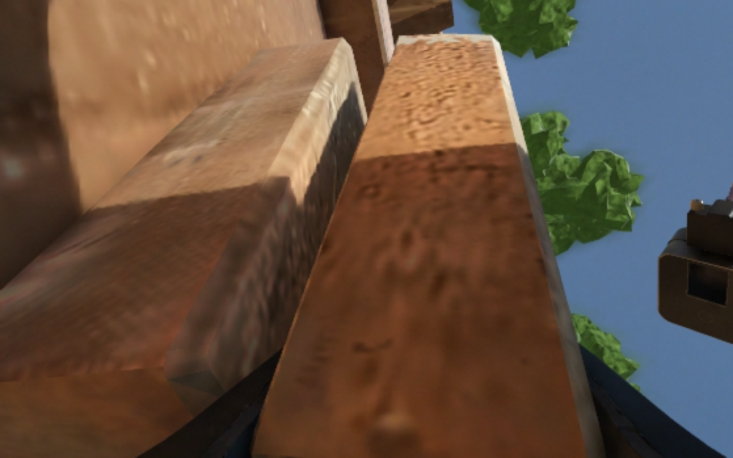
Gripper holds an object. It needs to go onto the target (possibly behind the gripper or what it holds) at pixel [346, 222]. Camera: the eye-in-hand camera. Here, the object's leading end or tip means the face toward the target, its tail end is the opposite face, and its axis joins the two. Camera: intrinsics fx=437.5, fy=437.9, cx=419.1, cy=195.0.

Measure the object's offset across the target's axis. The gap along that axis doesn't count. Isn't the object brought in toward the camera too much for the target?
Yes
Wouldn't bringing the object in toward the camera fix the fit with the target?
No
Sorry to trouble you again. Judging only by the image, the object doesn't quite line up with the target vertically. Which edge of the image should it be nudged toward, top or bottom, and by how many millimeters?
Top, 8 mm
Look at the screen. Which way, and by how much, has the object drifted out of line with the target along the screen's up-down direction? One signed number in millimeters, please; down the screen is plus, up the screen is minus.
+8 mm
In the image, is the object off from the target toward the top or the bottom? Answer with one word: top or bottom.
bottom
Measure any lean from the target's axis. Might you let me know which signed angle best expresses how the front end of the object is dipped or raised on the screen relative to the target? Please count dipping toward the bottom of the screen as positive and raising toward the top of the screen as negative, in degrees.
-7°
